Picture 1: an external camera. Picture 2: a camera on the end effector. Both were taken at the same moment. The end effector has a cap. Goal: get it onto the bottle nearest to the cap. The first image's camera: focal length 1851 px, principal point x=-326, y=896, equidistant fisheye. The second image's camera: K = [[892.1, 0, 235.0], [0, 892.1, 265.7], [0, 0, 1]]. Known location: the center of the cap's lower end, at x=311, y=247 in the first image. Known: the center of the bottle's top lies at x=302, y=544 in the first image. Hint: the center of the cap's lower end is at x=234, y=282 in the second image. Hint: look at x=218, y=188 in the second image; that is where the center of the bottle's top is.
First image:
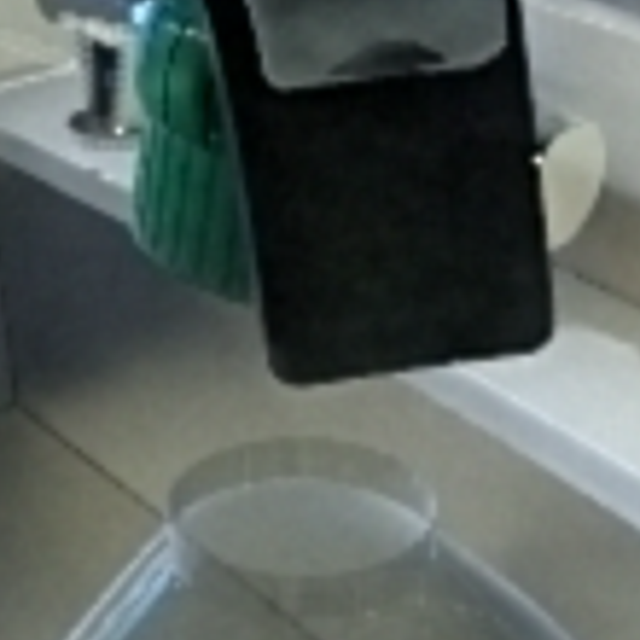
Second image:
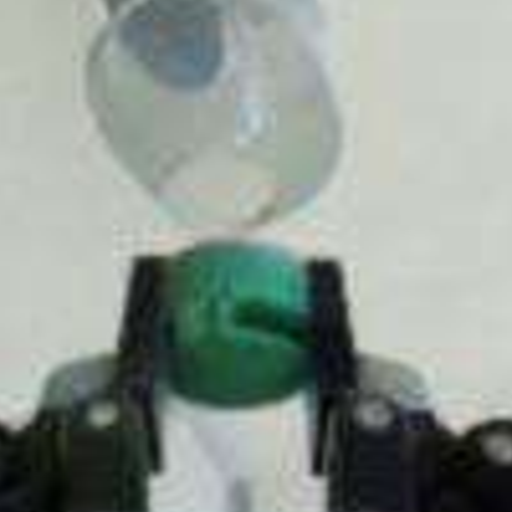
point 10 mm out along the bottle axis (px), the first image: x=299, y=443
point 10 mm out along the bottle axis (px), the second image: x=218, y=219
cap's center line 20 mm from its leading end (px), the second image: x=234, y=374
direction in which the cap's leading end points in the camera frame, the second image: [0.00, -0.82, 0.57]
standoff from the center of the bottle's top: 26 mm
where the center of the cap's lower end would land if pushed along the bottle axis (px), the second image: x=232, y=195
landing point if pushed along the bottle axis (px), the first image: x=321, y=524
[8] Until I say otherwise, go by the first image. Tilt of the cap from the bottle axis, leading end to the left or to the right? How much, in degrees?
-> left, 10.6°
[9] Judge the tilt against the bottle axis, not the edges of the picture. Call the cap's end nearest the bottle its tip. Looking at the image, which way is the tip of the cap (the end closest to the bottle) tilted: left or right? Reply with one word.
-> left
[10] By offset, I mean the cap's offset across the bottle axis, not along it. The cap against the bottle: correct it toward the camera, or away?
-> toward the camera
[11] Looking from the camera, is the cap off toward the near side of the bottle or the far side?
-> Far side
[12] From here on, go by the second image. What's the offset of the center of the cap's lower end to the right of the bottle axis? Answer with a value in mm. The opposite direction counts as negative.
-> 3
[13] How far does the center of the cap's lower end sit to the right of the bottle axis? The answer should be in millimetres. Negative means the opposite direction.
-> 3
